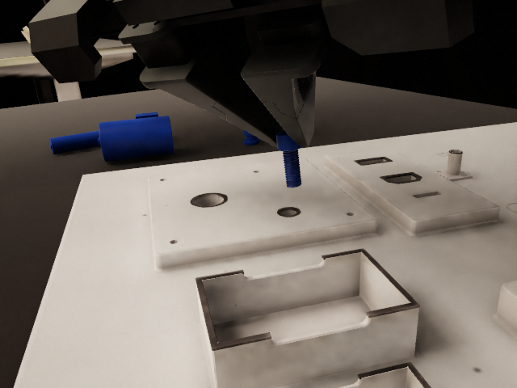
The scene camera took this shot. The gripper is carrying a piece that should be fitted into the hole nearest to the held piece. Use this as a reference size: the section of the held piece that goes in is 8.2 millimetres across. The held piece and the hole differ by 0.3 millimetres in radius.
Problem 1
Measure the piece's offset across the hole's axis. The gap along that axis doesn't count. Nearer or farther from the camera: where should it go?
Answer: nearer

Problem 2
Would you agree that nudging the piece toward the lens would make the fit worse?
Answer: No

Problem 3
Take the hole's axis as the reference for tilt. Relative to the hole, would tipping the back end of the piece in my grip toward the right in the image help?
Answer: Yes

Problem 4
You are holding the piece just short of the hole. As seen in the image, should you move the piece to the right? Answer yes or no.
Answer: No

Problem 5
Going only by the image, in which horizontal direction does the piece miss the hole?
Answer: Rightward

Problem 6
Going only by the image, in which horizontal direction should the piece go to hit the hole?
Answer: Leftward
